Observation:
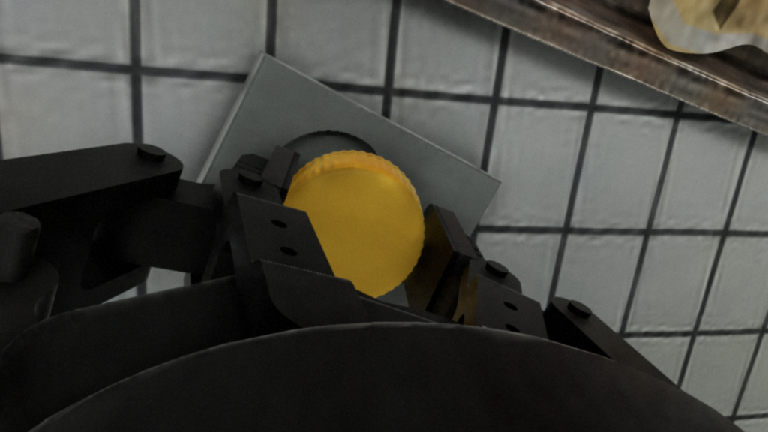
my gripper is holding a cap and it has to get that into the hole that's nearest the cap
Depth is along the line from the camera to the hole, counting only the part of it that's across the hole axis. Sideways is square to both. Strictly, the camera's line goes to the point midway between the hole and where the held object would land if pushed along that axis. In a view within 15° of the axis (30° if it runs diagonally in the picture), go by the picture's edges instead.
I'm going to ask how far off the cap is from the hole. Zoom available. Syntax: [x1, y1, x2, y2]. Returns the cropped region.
[210, 50, 500, 340]
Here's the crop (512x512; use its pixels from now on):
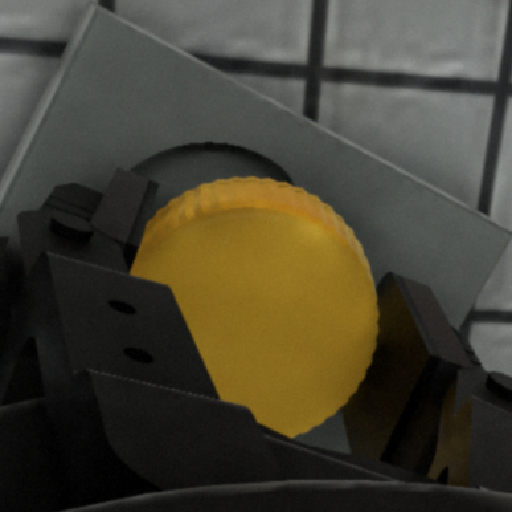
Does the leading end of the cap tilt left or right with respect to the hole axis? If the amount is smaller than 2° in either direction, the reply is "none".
Right
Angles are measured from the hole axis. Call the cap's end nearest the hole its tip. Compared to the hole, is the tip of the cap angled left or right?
Right.
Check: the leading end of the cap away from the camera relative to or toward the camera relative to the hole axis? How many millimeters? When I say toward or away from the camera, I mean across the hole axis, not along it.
Away, 2 mm
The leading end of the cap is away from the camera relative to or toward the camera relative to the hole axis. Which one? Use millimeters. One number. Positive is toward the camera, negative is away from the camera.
-2
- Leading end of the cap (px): x=247, y=299
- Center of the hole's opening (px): x=206, y=261
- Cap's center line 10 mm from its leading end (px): x=248, y=322
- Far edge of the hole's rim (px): x=260, y=355
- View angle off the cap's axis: 20°
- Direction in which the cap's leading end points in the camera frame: [-0.07, -0.34, 0.94]
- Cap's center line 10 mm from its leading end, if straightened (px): x=260, y=321
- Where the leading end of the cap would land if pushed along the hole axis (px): x=225, y=263
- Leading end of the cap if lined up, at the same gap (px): x=225, y=298
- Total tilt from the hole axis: 10°
